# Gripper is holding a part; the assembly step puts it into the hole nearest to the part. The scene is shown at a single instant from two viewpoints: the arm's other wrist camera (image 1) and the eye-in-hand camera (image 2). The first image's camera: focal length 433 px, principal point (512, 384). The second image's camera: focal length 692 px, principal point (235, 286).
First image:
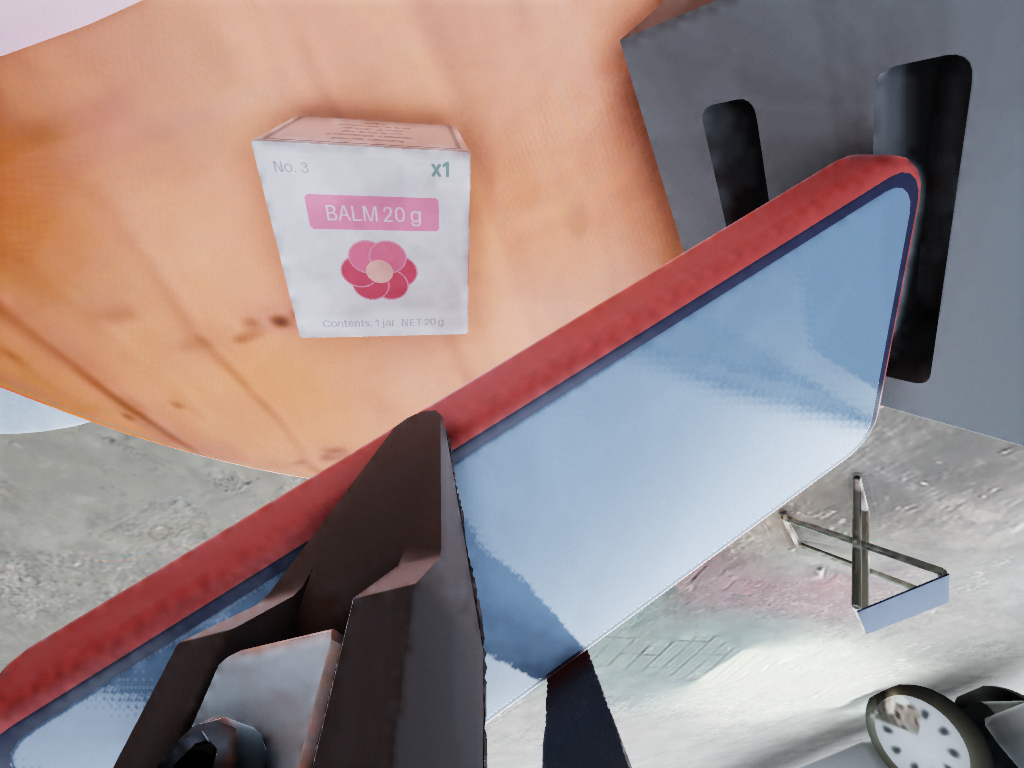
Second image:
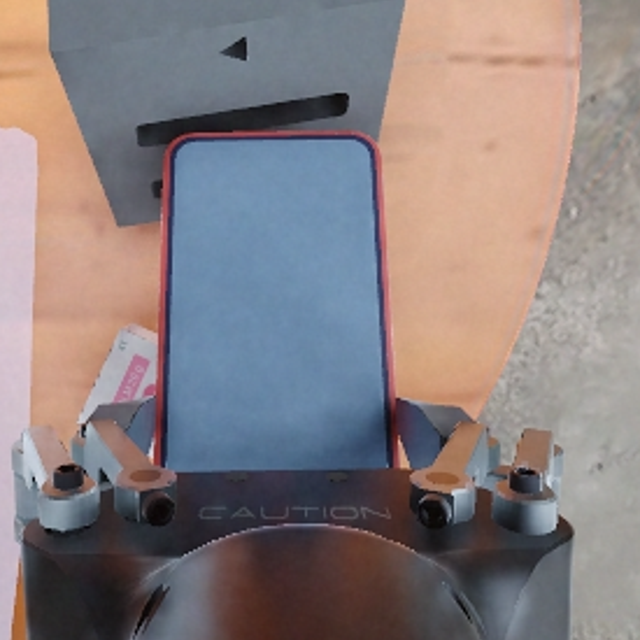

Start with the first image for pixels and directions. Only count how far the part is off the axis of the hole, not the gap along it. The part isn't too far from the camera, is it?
Yes, it is.
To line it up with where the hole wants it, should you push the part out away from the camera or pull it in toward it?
Pull in
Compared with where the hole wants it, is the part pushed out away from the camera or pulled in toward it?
Pushed out
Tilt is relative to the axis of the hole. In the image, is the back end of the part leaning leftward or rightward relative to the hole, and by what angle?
Leftward, 14°
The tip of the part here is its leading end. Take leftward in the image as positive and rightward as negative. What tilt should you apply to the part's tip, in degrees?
14°
